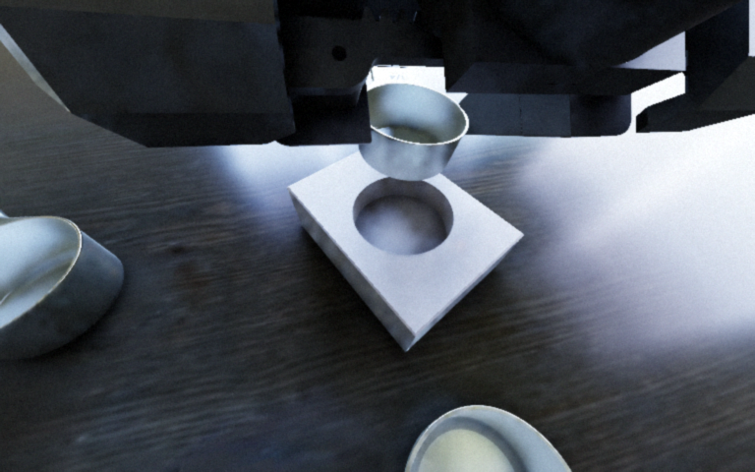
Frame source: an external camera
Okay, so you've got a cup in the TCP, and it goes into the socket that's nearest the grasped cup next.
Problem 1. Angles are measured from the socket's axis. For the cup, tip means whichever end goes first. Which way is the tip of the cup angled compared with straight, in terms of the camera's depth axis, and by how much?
Toward the camera, 2.1°
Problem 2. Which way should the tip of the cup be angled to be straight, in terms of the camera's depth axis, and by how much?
Away from the camera, 2.1°
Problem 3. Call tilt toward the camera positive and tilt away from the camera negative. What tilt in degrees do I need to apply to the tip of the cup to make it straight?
-2.1°
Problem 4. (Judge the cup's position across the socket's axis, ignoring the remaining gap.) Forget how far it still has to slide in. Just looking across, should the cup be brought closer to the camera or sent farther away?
closer
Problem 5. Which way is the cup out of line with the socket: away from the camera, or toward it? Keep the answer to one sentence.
It is out of line away from the camera.
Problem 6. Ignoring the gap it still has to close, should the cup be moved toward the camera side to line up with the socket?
Yes
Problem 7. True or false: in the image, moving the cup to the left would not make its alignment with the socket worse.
False
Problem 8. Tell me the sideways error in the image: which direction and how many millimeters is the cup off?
Left, 4.6 mm
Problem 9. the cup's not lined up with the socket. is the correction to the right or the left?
to the right
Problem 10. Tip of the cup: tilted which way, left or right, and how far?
5.7° to the left
